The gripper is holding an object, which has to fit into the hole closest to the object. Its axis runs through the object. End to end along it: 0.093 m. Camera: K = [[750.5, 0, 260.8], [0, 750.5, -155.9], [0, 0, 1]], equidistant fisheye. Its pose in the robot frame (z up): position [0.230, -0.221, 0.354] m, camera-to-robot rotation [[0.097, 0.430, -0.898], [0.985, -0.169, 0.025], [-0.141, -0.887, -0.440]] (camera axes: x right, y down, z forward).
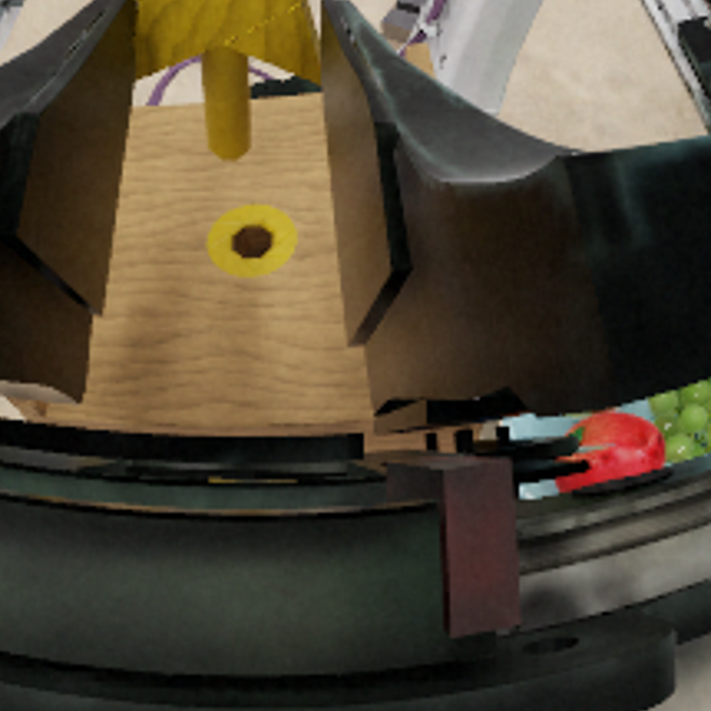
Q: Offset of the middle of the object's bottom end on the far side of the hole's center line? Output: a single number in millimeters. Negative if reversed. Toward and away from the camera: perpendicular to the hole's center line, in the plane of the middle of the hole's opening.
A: 4.4
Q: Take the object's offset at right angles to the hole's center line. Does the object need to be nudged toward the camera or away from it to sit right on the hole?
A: Toward it
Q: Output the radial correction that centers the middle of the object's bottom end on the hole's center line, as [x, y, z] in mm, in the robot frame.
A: [4.5, -0.3, 0.0]
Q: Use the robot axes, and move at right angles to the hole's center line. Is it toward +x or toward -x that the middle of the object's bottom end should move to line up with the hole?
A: +x
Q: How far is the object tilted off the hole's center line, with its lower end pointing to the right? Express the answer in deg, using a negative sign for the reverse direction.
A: -7
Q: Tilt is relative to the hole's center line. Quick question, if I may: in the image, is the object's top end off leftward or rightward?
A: It is off 7° rightward.
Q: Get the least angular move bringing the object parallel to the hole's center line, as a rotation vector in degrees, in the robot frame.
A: [7, -4, 0]
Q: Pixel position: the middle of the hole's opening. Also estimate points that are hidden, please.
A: (251, 239)
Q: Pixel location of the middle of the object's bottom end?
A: (229, 148)
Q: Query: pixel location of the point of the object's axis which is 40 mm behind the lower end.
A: (223, 29)
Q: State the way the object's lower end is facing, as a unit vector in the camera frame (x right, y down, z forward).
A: [0.01, 0.87, 0.49]
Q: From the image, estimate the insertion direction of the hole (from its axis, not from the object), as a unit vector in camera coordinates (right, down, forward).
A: [0.14, 0.89, 0.44]
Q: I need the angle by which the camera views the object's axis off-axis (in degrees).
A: 37 degrees
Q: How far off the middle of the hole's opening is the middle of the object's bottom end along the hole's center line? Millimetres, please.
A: 33.7 mm
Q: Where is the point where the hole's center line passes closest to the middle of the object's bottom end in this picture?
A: (230, 162)
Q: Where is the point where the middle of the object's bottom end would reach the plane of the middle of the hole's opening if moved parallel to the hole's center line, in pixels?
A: (251, 226)
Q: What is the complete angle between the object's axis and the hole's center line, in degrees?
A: 8 degrees
